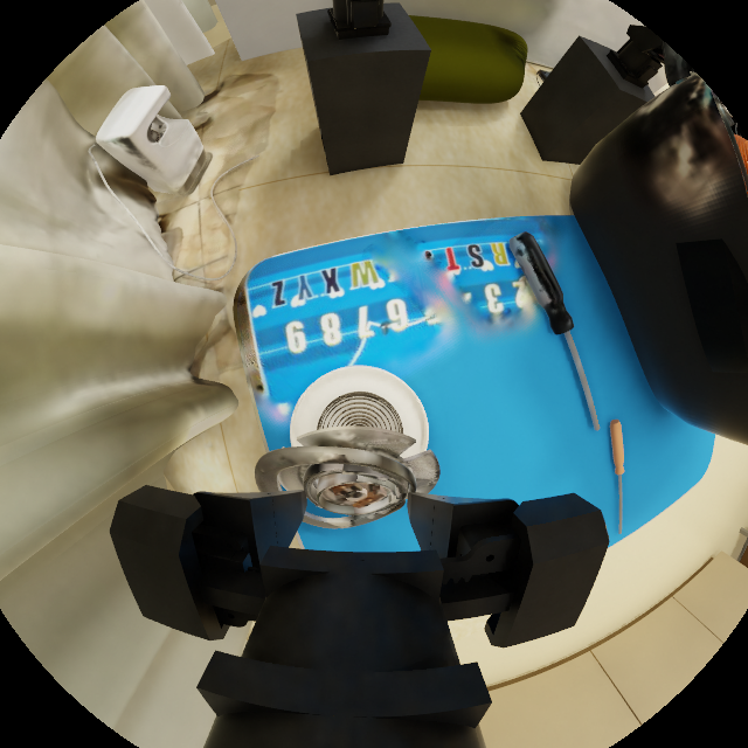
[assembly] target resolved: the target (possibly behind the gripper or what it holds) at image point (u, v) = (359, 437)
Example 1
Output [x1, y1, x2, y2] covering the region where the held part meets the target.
[190, 360, 470, 640]
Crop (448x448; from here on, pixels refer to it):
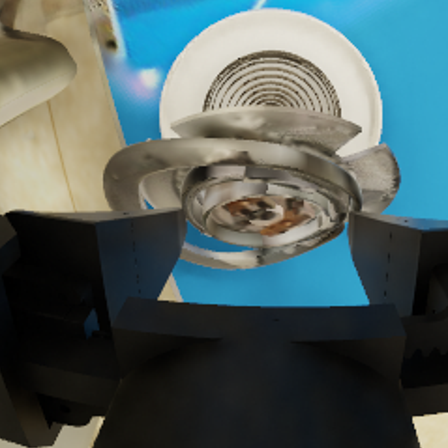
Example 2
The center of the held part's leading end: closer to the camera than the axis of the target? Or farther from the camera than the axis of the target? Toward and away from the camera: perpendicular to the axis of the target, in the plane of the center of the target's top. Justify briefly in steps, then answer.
Leading end at (267, 188), target at (270, 123)
Gap along the axis ≈ 51.3 mm
Pushed straight on, it lands at (269, 142)
Its miss has a component of 19.3 px farther from the camera
Scale that way ≈ 1.97 px/mm
Offset = 19.3 / 1.97 = 9.8 mm
Answer: Farther
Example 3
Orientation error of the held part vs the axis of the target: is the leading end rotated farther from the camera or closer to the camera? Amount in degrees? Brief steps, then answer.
Leading end at (267, 188)
10 mm back along its center line: (266, 211)
If it were straight, that would be at (266, 200)
The difference has a component of 13.4 px farther from the camera
At about 2.38 px/mm, that's 13.4 / 2.38 = 5.6 mm
Its back end leans asin(5.6 / 10) = 34° that way, so its leading end points closer to the camera
Answer: 34 degrees closer
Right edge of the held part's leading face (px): (396, 189)
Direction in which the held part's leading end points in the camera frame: [-0.01, -0.65, 0.76]
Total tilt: 34 degrees
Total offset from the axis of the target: 9.8 mm
